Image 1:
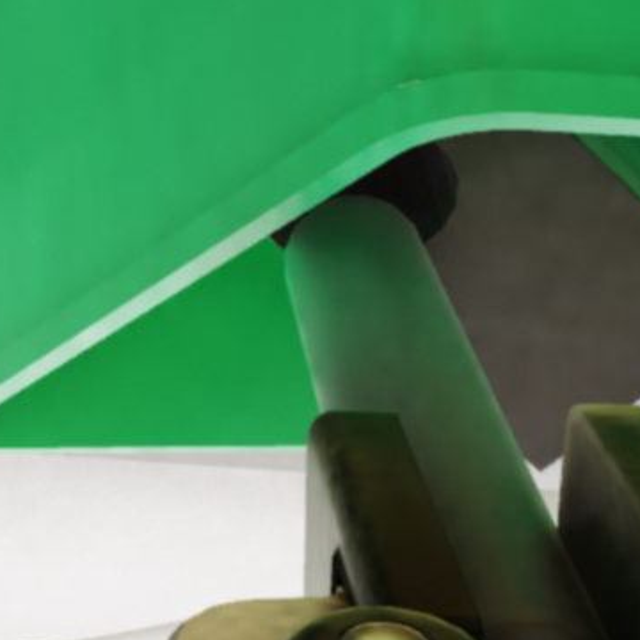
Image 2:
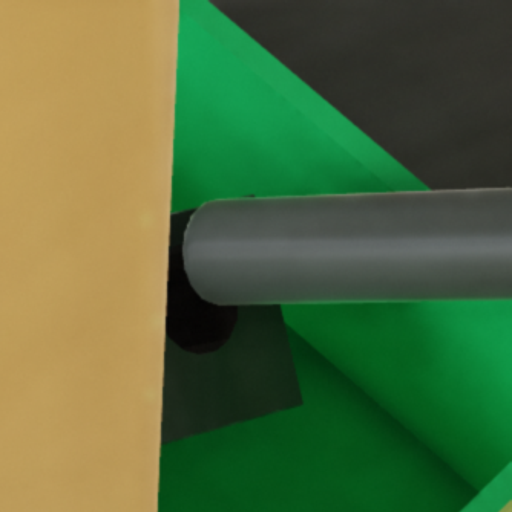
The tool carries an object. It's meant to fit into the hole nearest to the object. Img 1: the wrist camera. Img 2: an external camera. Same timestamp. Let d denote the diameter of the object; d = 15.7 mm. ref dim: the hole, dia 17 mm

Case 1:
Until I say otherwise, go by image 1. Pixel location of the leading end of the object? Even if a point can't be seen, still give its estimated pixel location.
(352, 257)
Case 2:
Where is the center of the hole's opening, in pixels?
(383, 193)
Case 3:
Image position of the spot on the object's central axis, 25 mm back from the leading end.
(379, 332)
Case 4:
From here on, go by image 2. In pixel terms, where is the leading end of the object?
(209, 252)
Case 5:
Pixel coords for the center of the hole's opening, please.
(196, 298)
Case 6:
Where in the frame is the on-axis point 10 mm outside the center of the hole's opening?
(240, 288)
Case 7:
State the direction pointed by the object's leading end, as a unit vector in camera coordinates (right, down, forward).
[-0.78, 0.00, 0.63]
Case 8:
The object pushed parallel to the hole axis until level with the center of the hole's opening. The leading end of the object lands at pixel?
(183, 258)
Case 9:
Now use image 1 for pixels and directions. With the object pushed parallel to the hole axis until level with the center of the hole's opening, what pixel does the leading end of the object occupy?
(346, 231)
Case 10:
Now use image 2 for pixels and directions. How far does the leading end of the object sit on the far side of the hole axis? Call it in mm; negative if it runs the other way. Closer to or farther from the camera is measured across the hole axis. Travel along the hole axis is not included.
-0.8
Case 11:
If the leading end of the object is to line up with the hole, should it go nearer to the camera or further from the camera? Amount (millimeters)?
0.8 mm further
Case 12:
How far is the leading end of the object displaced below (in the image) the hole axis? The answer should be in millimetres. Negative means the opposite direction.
-6.4
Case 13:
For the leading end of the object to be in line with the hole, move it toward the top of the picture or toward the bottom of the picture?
Down
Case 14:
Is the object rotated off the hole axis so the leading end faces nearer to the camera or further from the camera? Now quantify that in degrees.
10° nearer
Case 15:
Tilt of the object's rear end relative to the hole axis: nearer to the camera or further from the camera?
Further
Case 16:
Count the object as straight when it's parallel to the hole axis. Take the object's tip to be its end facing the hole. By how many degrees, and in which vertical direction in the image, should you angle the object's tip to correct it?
9° down
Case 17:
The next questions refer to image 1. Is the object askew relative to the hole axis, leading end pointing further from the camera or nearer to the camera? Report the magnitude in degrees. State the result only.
13° further
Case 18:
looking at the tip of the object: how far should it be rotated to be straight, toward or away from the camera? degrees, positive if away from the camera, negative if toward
-13°
